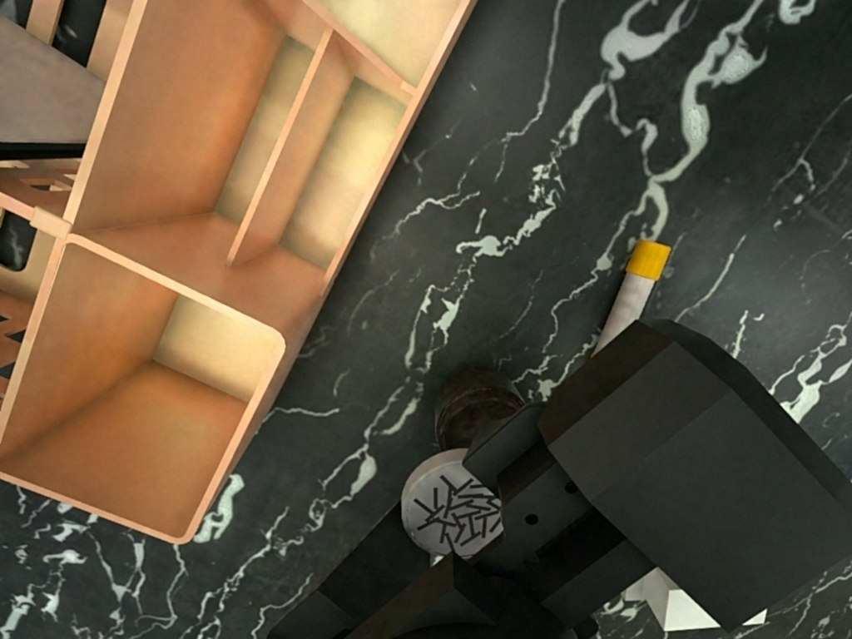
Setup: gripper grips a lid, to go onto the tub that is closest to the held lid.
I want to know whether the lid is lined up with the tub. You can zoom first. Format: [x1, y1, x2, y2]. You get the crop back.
[360, 370, 620, 630]
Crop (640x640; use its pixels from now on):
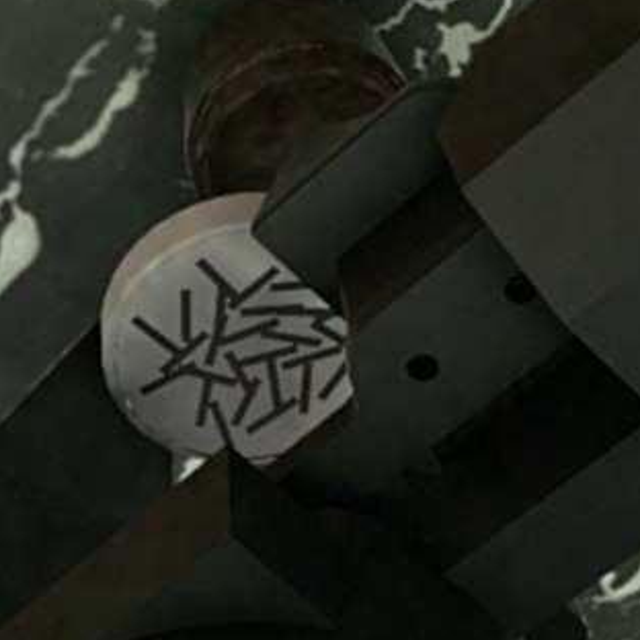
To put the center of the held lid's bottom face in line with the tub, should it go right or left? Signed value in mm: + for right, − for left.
16.2
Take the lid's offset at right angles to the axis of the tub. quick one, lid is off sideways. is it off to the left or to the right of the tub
to the left
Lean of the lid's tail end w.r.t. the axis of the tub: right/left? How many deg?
Right, 1°
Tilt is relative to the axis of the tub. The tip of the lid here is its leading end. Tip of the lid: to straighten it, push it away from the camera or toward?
Away
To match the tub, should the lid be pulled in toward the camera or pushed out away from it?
Pulled in
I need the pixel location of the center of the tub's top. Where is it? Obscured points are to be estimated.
(311, 170)
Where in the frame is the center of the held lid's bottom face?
(248, 314)
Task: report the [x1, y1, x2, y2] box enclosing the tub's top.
[199, 68, 423, 265]
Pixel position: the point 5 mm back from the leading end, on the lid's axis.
(252, 336)
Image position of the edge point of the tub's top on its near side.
(290, 69)
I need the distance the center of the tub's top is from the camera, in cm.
20.9 cm
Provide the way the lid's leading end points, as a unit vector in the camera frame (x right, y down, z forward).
[-0.06, -0.34, 0.94]
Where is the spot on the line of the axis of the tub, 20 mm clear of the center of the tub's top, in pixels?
(331, 236)
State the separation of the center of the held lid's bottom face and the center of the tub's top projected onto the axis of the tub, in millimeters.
26.5 mm
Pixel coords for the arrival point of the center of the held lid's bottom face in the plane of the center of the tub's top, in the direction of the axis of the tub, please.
(232, 217)
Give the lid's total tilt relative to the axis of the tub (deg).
3°
